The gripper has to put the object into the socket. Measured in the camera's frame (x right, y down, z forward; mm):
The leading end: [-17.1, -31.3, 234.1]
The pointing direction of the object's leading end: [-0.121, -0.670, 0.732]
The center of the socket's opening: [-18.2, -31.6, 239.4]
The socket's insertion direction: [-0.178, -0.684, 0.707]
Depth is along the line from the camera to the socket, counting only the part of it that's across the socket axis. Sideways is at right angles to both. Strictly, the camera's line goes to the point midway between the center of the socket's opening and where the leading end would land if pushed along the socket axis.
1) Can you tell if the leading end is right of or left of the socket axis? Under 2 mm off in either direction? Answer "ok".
ok

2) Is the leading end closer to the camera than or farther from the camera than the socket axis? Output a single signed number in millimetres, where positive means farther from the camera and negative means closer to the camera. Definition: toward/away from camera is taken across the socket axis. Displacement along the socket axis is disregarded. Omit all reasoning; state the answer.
-3.5

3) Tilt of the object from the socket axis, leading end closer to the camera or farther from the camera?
Farther

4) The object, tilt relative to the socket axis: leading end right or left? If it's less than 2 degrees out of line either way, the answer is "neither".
Right
